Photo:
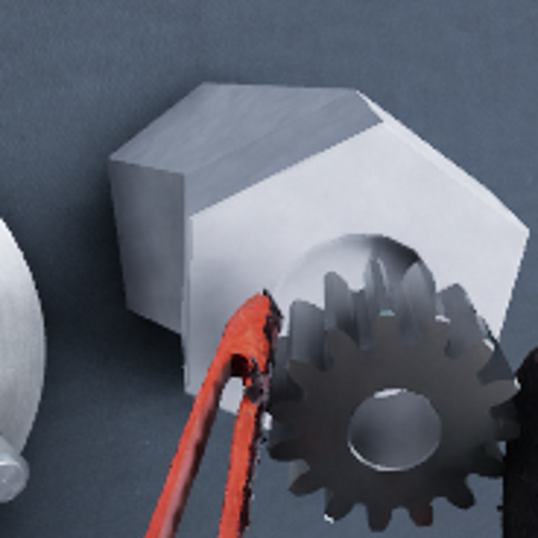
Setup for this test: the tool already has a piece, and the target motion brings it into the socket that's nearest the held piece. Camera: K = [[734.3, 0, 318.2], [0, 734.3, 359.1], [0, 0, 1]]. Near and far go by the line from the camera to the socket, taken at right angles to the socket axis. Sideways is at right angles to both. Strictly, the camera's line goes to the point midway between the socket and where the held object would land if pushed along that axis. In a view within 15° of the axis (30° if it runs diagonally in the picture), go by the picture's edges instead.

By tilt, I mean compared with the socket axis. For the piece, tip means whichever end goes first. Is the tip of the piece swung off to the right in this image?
Yes.
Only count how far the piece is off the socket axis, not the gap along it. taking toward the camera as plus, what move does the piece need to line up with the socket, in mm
-16.6 mm
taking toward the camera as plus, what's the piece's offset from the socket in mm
+16.6 mm
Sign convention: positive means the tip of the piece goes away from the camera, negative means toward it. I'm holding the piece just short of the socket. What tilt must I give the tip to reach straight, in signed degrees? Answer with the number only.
-10
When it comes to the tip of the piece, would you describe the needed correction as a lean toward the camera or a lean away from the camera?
Toward
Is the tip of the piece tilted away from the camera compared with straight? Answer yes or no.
yes
